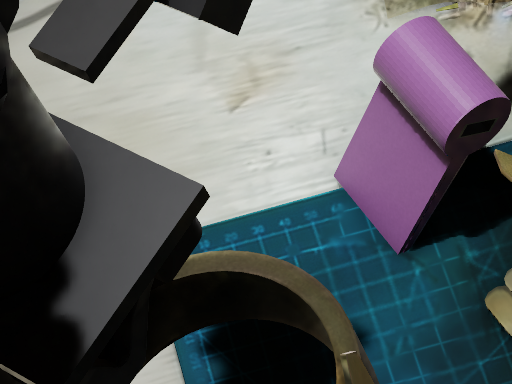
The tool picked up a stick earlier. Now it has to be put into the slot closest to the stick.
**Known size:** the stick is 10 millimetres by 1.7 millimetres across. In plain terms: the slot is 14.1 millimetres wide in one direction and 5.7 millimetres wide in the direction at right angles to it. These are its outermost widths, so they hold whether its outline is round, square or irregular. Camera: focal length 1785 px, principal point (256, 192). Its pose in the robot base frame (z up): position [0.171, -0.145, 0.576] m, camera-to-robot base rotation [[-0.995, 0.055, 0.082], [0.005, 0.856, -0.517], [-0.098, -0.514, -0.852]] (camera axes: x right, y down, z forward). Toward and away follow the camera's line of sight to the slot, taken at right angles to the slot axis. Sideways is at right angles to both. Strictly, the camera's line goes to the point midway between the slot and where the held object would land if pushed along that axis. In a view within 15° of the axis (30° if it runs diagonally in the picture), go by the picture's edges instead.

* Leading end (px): (494, 151)
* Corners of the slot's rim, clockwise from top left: (467, 124), (495, 118), (488, 130), (460, 137)
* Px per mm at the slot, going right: 2.9
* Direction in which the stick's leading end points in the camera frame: [-0.59, -0.59, 0.54]
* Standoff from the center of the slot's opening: 0.0100 m
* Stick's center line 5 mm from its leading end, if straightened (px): (503, 161)

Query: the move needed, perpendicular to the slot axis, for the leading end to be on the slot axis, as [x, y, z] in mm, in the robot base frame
[-0.3, -0.2, 2.1]

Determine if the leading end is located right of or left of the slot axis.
Left

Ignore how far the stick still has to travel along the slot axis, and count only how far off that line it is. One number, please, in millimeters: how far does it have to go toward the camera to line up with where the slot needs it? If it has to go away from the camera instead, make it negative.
+1.8 mm

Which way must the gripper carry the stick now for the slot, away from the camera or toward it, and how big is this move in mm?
Toward the camera, 1.8 mm.

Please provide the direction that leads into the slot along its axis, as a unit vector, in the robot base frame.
[0.54, -0.84, 0.00]

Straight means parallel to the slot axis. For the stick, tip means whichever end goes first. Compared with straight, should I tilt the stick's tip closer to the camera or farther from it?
Closer to the camera.

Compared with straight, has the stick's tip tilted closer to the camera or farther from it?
Farther from the camera.

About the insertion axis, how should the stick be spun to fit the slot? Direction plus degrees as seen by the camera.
CW 11°

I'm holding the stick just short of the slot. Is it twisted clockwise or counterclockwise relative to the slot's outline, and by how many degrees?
Counterclockwise, 11 degrees.
